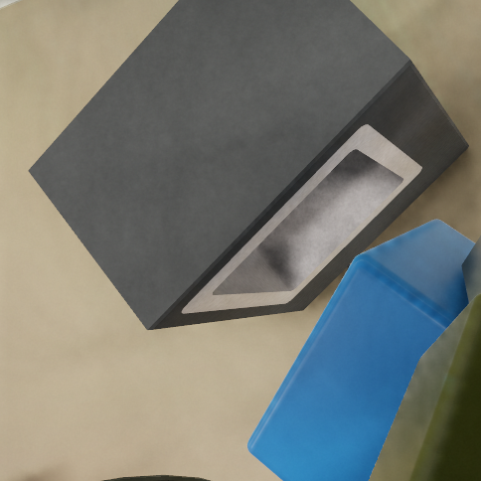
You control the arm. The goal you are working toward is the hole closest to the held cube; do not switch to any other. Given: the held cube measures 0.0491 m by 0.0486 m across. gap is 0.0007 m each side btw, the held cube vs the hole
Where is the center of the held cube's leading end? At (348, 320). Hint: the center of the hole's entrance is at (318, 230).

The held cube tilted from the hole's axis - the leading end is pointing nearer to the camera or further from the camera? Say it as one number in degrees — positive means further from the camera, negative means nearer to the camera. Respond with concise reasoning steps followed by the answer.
If it were straight, the held cube would be seen about 80° from end-on
It's seen about 79° from end-on
Its rear end leans 80 - 79 = 1° nearer to the camera, so its leading end points further from the camera
=> 1
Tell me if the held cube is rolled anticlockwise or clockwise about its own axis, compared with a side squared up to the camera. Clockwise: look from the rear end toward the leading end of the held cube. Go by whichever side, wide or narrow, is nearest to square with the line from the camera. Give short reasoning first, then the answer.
Across its leading end, its midline runs from (300, 400) to (402, 229)
Square to the camera, that would run from (279, 412) to (413, 232)
So it's rolled about 28° anticlockwise
=> anticlockwise
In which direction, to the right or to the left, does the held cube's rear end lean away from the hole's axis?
right
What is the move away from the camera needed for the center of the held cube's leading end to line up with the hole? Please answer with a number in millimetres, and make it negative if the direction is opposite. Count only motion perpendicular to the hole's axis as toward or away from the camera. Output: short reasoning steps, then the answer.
Leading end at (348, 320), hole at (318, 230)
Gap along the axis ≈ 28.9 mm
Pushed straight in, it lands at (268, 226)
Its miss has a component of 35.6 px nearer to the camera
Scale that way ≈ 1.3 px/mm
Offset = 35.6 / 1.3 = 27.4 mm
=> 27.4
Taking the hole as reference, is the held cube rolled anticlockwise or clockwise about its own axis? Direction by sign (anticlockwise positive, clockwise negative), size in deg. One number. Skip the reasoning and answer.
14
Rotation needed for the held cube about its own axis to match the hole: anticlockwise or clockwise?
clockwise
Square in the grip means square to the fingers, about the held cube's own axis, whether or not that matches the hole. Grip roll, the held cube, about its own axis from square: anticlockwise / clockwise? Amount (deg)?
anticlockwise, 11°
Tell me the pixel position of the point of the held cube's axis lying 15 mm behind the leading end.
(403, 361)
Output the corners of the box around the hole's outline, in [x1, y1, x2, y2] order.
[209, 147, 405, 295]
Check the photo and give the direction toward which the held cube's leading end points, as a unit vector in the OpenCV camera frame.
[-0.80, -0.56, 0.24]
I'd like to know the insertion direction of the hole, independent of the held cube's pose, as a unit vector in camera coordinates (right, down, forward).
[-0.66, -0.71, 0.25]
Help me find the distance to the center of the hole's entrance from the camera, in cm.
17.4 cm
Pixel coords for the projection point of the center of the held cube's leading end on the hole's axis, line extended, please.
(387, 308)
